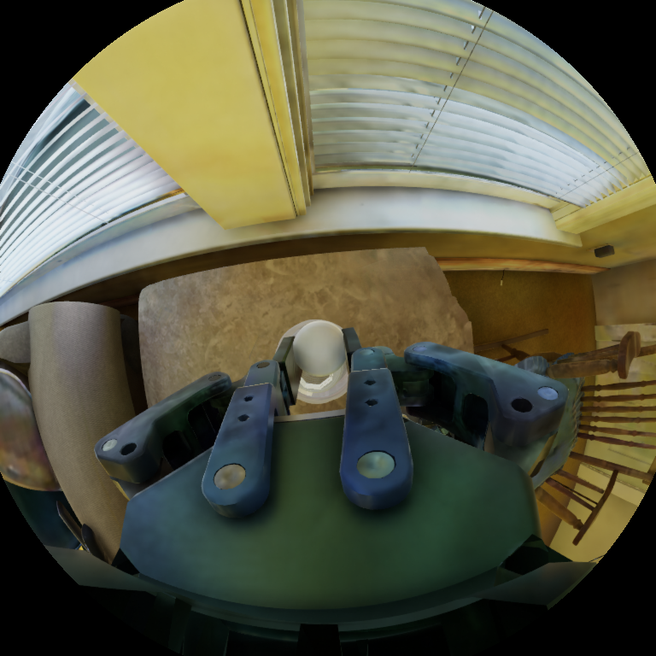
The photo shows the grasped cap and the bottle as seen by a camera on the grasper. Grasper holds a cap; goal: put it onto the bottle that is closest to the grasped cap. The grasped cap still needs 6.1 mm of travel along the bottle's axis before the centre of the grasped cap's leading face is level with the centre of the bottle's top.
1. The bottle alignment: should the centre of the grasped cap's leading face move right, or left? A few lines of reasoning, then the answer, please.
Leading end at [320, 346], bottle at [314, 370]
Gap along the axis ≈ 6.1 mm
Pushed straight on, it lands at [320, 346]
Its miss has a component of 6.7 px right
Scale that way ≈ 1.79 px/mm
Offset = 6.7 / 1.79 = 3.7 mm
=> Left
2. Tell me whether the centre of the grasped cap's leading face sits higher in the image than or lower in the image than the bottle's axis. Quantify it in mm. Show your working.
Leading end at [320, 346], bottle at [314, 370]
Gap along the axis ≈ 6.1 mm
Pushed straight on, it lands at [320, 346]
Its miss has a component of 24.3 px up in the image
Scale that way ≈ 1.78 px/mm
Offset = 24.3 / 1.78 = 13.7 mm
=> Higher, 13.7 mm
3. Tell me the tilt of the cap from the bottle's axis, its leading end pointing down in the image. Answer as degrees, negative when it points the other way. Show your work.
Leading end at [320, 346]
10 mm back along its center line: [319, 350]
If it were straight, that would be at [320, 347]
The difference has a component of 2.3 px down in the image
At about 2.02 px/mm, that's 2.3 / 2.02 = 1.1 mm
Its tail end leans asin(1.1 / 10) = 6° that way, so its leading end points up in the image
=> -6
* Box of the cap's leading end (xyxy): [294, 320, 346, 372]
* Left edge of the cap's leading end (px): [294, 346]
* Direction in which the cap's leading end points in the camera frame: [0.00, -0.09, 1.00]
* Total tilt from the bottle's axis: 7 degrees
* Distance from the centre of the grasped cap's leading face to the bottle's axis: 14.2 mm
